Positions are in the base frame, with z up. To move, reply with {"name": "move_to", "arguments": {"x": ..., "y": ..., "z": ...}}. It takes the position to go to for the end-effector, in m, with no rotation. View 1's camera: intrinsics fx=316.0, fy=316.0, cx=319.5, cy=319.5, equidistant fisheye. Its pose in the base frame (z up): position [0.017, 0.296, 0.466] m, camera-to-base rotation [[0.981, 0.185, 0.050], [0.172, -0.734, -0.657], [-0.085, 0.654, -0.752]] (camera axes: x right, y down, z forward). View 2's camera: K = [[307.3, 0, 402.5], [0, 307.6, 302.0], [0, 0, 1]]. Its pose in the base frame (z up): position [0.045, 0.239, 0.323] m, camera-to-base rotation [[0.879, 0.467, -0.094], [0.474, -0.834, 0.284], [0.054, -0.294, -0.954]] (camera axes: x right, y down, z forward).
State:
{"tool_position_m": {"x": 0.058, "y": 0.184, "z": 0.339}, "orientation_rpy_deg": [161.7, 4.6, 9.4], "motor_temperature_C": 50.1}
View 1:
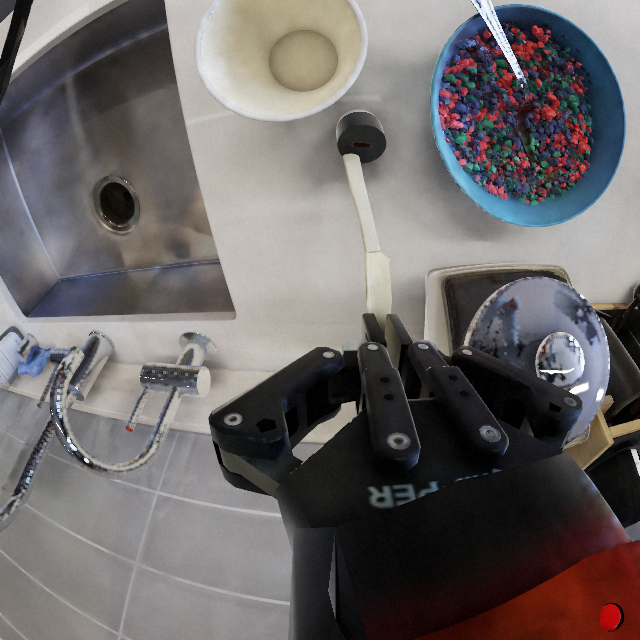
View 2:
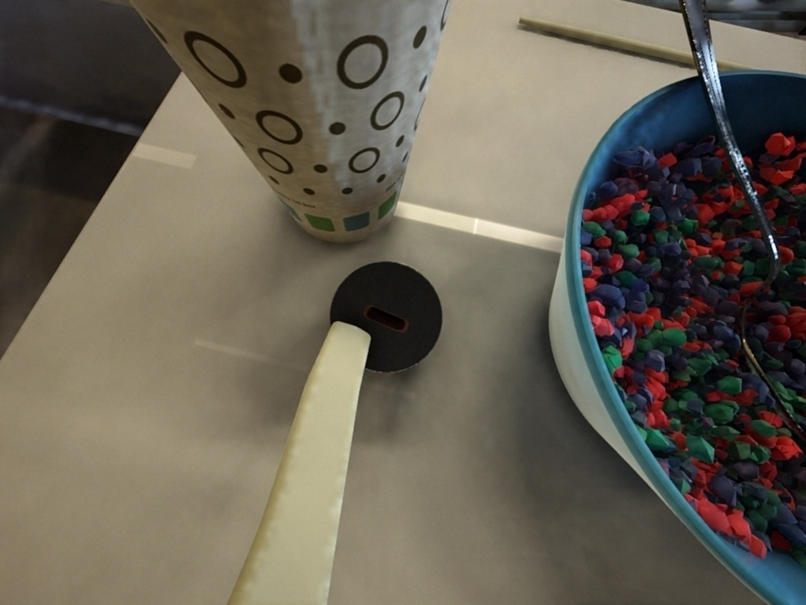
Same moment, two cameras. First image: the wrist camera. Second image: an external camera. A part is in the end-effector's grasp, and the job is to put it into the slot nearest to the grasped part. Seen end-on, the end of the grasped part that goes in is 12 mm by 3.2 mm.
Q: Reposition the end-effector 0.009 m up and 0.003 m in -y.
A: {"name": "move_to", "arguments": {"x": 0.058, "y": 0.181, "z": 0.348}}

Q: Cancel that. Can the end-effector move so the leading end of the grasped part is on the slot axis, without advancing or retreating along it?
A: {"name": "move_to", "arguments": {"x": 0.066, "y": 0.190, "z": 0.340}}
